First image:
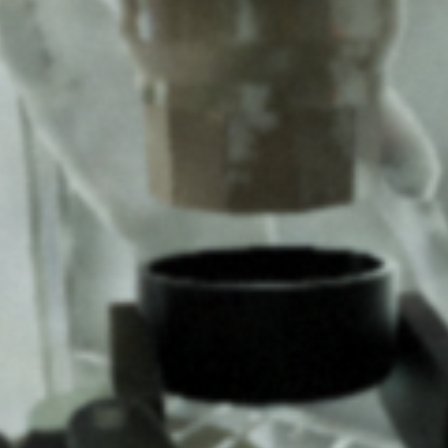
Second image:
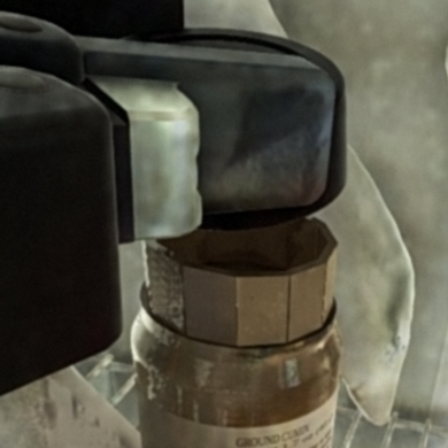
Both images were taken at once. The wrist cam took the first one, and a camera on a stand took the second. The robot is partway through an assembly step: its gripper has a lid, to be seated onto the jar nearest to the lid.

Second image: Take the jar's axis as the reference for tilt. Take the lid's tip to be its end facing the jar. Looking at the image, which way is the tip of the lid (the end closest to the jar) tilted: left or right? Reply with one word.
right
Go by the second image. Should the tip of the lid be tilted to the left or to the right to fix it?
The tip should be tilted to the left.
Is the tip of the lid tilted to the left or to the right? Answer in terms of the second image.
The tip is tilted to the right.
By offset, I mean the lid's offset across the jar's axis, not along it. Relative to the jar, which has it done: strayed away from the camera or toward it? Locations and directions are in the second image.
toward
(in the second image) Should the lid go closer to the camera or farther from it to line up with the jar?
Farther
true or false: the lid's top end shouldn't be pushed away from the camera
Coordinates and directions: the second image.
false
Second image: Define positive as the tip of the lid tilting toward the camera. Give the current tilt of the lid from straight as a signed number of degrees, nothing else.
-6
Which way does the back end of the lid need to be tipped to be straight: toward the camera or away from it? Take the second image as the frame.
The back end needs to be tipped away from the camera.
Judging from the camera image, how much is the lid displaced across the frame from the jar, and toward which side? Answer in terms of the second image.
2.0 mm toward the left
